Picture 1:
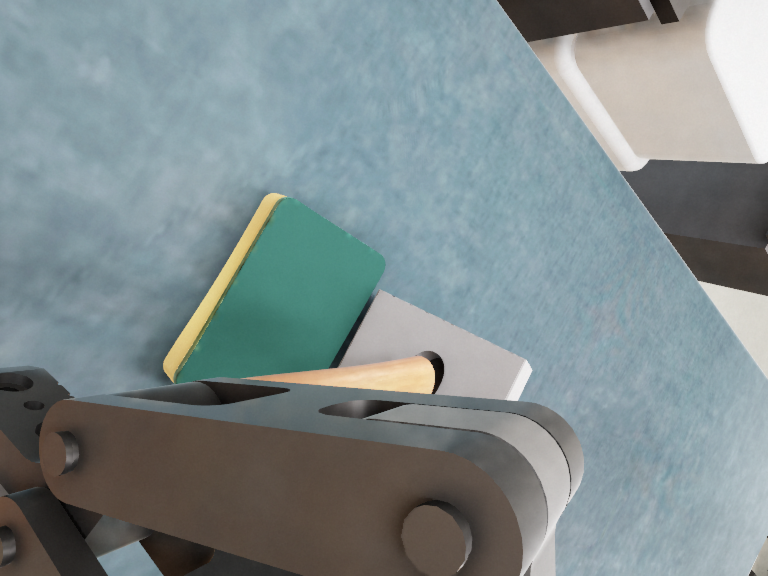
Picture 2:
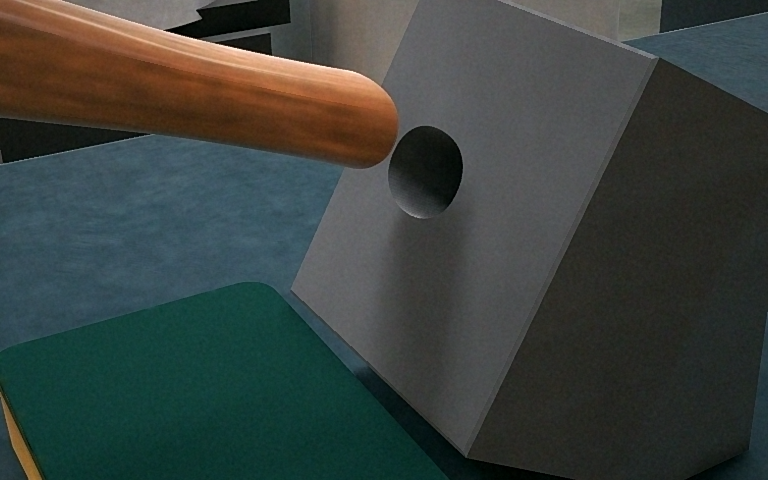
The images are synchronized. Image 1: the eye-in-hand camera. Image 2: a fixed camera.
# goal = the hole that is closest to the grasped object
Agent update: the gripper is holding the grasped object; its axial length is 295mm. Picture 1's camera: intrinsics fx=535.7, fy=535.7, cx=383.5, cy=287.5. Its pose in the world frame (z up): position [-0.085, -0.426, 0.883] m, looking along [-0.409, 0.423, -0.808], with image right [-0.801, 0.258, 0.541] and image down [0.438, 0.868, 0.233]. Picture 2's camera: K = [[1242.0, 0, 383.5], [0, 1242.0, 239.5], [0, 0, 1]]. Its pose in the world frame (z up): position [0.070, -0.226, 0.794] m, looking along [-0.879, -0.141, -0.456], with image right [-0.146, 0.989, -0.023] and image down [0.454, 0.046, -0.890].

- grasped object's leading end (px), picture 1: (415, 383)
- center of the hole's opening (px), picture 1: (422, 377)
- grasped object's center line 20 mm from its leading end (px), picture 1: (395, 388)
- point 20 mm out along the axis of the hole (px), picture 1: (411, 372)
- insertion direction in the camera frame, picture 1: [0.32, 0.26, 0.91]
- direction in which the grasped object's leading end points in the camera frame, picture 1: [0.51, 0.04, 0.86]
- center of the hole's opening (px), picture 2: (423, 171)
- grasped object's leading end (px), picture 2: (355, 120)
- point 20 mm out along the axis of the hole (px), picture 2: (357, 146)
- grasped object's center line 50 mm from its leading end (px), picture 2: (181, 87)
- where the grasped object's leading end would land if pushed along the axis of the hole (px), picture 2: (442, 153)
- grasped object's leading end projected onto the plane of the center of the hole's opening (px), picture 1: (428, 388)
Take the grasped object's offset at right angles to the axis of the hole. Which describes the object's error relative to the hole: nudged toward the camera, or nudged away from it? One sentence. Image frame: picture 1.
It's nudged toward the camera.
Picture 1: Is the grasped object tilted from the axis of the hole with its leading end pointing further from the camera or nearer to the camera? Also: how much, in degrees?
nearer, 7.4°
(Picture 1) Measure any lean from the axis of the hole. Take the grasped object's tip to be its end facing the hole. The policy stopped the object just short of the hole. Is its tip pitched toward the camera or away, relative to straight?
Its tip is pitched toward the camera.
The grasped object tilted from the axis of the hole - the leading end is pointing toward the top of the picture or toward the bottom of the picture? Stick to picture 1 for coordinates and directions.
up
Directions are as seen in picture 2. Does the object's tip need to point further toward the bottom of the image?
Yes
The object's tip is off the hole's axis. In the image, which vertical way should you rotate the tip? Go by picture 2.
Down
